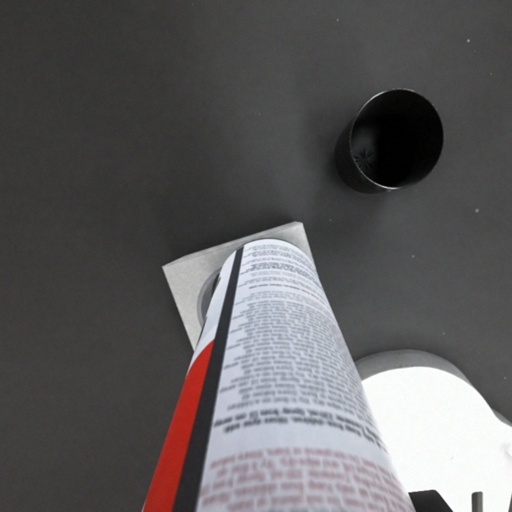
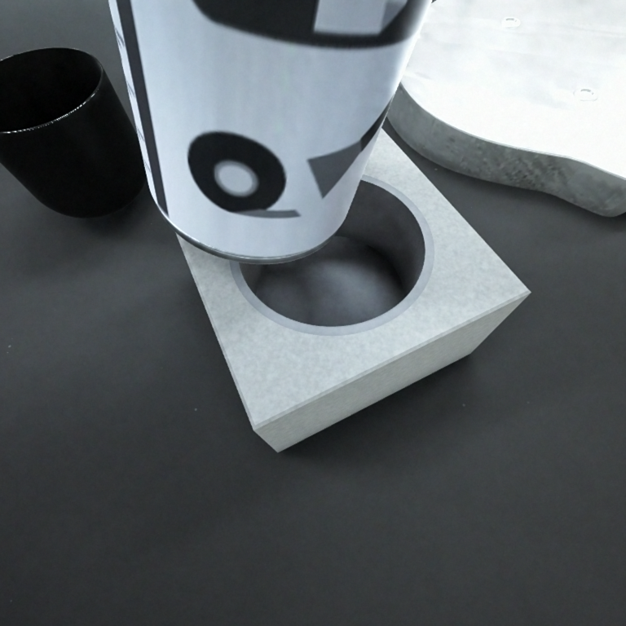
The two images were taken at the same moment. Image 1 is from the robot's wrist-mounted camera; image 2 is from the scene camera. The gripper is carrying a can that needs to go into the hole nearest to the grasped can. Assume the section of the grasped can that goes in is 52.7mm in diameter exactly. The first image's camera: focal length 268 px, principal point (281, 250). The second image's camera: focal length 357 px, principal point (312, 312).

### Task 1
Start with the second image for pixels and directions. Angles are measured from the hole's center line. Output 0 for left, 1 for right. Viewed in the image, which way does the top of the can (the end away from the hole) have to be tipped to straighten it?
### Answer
0
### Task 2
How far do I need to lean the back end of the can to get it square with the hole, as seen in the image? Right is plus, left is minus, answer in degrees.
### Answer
-14°
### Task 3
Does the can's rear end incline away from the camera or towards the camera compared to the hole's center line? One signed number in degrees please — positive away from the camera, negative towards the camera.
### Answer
2
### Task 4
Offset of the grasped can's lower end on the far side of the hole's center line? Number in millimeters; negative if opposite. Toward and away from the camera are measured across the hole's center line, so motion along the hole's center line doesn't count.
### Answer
12.5
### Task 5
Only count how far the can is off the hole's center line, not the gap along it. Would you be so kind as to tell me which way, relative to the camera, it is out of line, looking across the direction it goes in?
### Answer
Away from the camera
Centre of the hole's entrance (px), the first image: (246, 308)
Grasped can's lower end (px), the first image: (268, 281)
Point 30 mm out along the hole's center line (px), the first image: (241, 329)
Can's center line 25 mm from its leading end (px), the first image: (269, 306)
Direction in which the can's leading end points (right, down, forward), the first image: [-0.06, -0.37, 0.93]
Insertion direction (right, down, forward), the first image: [-0.05, -0.13, 0.99]
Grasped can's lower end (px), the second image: (253, 190)
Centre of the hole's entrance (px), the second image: (330, 242)
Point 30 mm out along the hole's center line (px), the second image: (331, 153)
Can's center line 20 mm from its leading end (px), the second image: (260, 122)
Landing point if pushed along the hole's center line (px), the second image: (260, 217)
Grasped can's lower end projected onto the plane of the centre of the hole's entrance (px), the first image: (268, 277)
